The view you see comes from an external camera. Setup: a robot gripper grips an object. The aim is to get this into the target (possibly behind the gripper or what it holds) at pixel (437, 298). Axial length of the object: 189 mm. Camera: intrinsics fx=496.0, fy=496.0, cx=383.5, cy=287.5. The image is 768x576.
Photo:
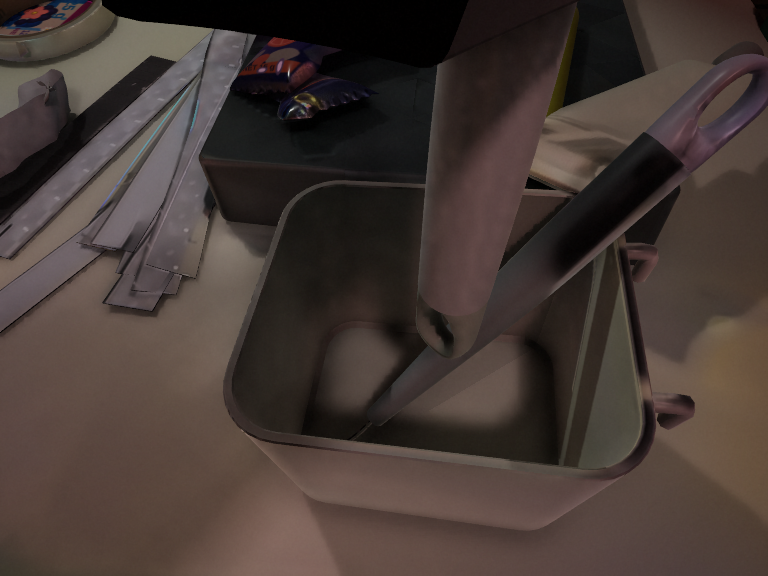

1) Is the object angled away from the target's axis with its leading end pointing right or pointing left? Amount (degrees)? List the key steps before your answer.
Leading end at (442, 344)
50 mm back along its center line: (472, 185)
If it were straight, that would be at (456, 180)
The difference has a component of 17.1 px right
At about 7.08 px/mm, that's 17.1 / 7.08 = 2.4 mm
Its top leans asin(2.4 / 50) = 3° that way, so its leading end points left
So: left, 3 deg
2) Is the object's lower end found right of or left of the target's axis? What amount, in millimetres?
right, 1.9 mm
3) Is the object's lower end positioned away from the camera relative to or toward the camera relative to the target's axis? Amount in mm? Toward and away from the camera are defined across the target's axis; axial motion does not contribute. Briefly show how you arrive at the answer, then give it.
Leading end at (442, 344), target at (437, 298)
Gap along the axis ≈ 0.1 mm
Pushed straight in, it lands at (442, 345)
Its miss has a component of 46.4 px toward the camera
Scale that way ≈ 3.68 px/mm
Offset = 46.4 / 3.68 = 12.6 mm
So: toward, 12.6 mm
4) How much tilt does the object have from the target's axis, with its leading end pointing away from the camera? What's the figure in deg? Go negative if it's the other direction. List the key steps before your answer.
If it were straight, the object would be seen about 28° from end-on
It's seen about 27° from end-on
Its top leans 28 - 27 = 1° toward the camera, so its leading end points away from the camera
So: 1
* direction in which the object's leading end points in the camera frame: [0.01, 0.55, 0.84]
